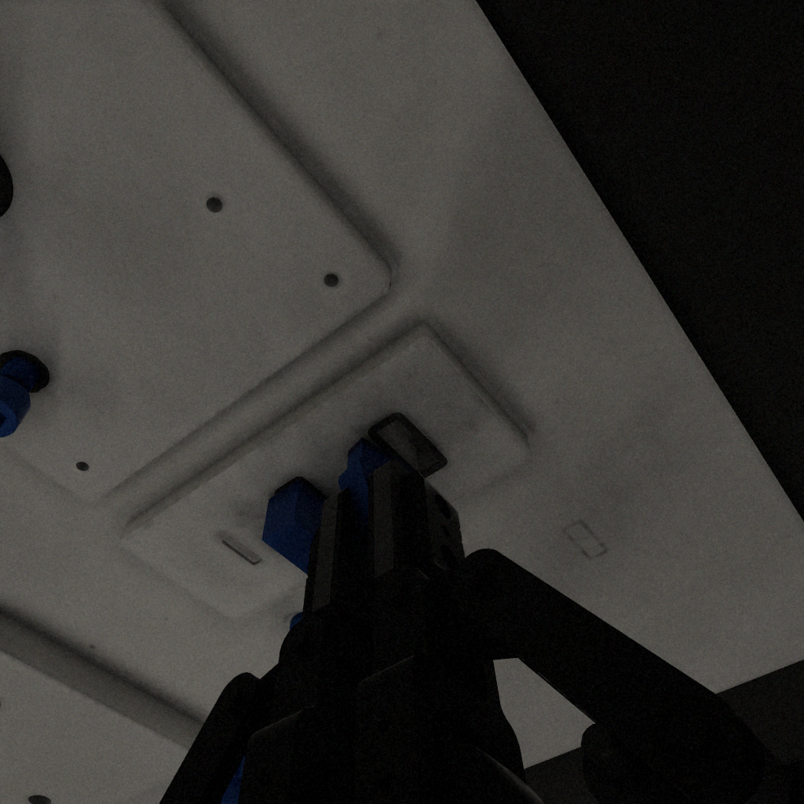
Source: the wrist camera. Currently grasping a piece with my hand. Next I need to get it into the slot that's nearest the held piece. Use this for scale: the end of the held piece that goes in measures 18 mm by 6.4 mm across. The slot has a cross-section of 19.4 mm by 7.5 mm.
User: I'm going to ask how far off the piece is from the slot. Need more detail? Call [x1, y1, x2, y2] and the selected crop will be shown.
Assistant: [270, 380, 460, 570]
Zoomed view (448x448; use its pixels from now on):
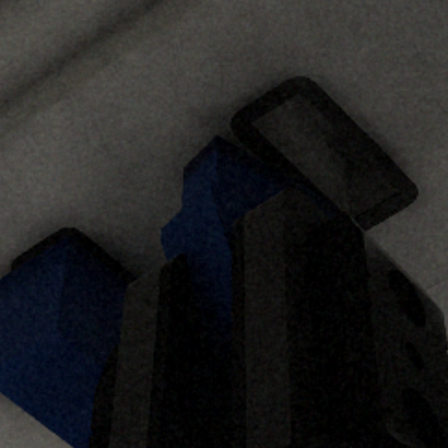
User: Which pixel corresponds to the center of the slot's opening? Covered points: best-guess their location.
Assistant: (326, 159)
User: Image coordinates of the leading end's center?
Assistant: (261, 187)
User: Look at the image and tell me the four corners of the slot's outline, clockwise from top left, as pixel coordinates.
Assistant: (248, 124), (300, 91), (401, 193), (350, 222)
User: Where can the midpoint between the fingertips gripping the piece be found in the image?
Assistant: (266, 328)
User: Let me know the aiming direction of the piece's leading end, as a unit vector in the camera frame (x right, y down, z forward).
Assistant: [-0.03, -0.59, 0.80]
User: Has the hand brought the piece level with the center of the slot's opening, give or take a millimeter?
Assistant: yes
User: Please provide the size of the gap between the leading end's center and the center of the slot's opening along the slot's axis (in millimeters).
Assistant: 0.4 mm
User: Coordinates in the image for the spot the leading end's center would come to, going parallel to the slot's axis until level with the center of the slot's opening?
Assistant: (261, 185)
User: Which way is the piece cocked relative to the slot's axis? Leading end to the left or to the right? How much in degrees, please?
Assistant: left, 0.4 degrees
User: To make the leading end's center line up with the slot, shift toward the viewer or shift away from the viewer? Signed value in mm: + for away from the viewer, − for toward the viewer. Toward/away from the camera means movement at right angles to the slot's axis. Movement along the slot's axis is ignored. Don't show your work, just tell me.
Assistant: -3.7
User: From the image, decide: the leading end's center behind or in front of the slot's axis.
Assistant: behind
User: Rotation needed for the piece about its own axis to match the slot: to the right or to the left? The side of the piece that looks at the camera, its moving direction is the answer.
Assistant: right
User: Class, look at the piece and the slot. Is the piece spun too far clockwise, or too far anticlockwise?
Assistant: anticlockwise
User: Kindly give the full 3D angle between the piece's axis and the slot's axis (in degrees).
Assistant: 0.5 degrees
